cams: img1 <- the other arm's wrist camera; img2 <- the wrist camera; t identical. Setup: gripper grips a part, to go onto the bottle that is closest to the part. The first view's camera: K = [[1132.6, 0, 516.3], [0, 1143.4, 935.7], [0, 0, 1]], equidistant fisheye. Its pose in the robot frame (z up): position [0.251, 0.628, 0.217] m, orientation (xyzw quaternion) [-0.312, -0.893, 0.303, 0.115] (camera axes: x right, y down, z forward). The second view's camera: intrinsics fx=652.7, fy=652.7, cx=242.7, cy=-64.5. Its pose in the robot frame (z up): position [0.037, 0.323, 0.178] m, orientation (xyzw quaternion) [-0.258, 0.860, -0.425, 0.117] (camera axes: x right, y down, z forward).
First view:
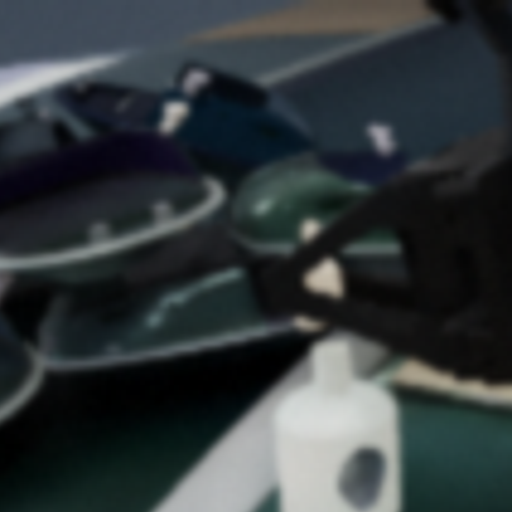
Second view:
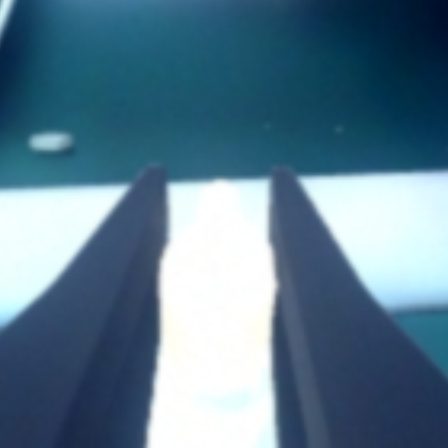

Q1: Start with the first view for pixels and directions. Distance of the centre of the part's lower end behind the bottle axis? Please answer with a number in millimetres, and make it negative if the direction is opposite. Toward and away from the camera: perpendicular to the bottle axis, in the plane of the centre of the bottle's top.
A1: -0.8
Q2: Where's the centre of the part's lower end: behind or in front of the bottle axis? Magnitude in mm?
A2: In front, 0.8 mm
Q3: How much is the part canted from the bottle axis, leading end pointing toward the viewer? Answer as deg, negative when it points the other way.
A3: +0.9
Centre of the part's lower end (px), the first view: [320, 319]
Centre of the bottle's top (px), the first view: [330, 347]
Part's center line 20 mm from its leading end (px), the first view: [313, 267]
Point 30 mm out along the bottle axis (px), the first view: [324, 270]
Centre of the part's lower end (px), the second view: [217, 331]
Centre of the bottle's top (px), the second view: [229, 376]
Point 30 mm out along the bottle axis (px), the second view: [231, 291]
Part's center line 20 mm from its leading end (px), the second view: [214, 260]
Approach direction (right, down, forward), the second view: [-0.02, 0.79, 0.61]
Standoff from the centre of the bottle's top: 11.7 mm
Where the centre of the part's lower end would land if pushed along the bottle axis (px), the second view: [217, 361]
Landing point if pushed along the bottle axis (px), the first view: [323, 349]
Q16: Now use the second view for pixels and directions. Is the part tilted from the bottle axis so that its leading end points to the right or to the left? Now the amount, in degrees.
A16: Right, 0.7°
